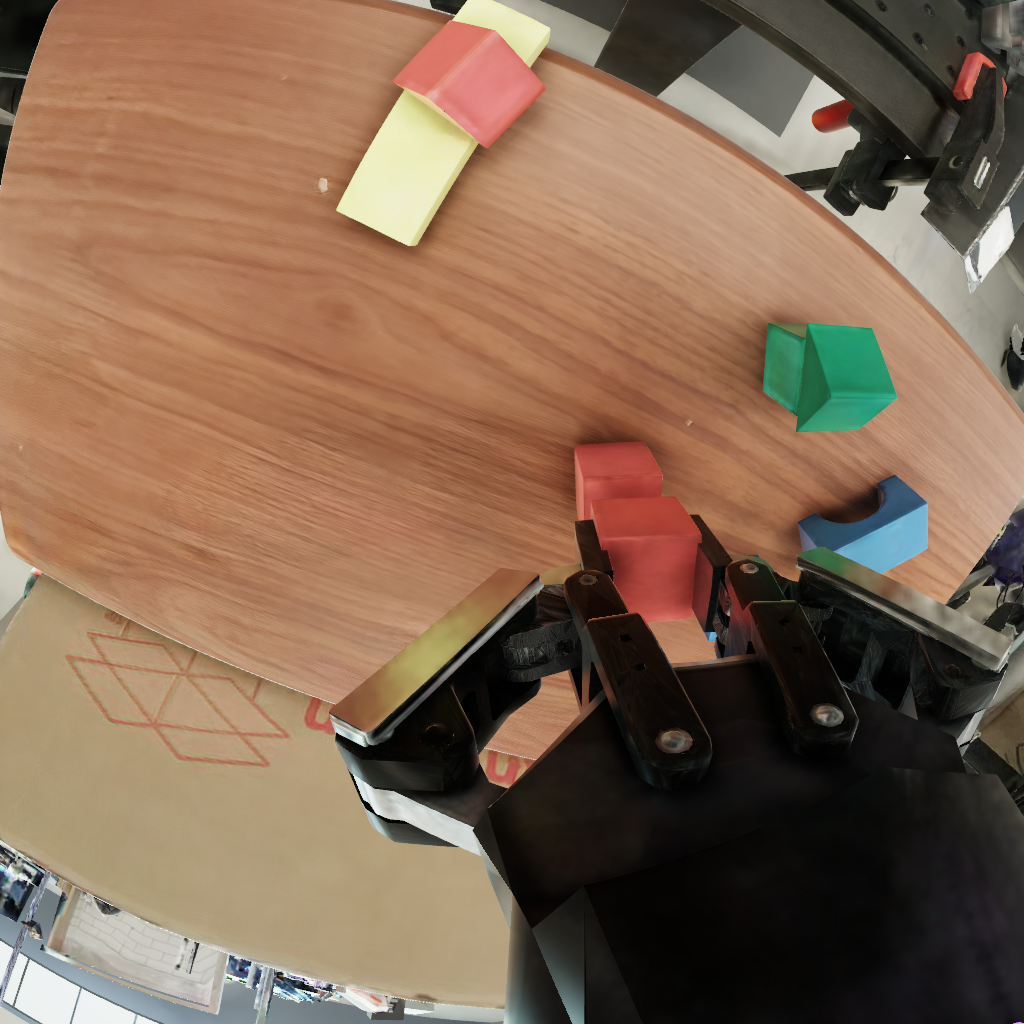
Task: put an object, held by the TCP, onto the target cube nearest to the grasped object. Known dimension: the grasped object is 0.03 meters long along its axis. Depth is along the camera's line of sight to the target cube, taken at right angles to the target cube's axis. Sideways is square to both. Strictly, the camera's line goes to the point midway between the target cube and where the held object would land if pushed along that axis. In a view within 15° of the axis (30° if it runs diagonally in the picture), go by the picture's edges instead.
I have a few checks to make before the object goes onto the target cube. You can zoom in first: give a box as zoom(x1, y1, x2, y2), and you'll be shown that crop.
zoom(520, 420, 740, 640)
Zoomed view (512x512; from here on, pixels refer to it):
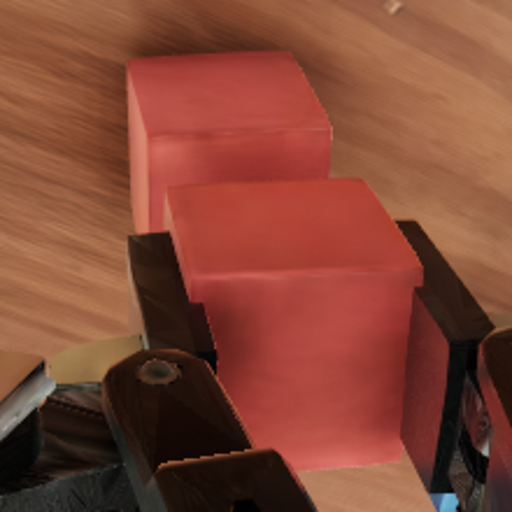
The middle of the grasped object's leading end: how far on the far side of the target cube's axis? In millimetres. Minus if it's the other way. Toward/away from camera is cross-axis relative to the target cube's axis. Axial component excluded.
+0.5
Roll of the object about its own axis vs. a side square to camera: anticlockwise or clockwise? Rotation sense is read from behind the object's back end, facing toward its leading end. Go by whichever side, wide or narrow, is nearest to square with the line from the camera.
Clockwise
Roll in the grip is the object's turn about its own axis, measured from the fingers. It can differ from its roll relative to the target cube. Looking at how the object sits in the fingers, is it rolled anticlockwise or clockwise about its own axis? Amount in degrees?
0°
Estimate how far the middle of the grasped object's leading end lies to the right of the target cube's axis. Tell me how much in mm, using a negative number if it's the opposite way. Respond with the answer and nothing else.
+0.3
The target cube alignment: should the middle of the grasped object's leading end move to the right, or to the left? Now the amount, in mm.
Left, 0.3 mm
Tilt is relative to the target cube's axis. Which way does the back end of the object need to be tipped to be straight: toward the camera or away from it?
The back end needs to be tipped away from the camera.
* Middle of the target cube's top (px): (239, 215)
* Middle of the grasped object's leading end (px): (262, 271)
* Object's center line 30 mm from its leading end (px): (303, 373)
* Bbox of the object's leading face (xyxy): [162, 175, 363, 362]
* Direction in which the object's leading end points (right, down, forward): [0.03, -0.38, 0.93]
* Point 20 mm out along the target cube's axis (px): (264, 286)
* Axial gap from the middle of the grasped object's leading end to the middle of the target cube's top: 15.7 mm
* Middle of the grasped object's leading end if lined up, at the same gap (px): (258, 269)
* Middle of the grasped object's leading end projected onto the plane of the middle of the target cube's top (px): (242, 216)
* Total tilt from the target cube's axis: 8°
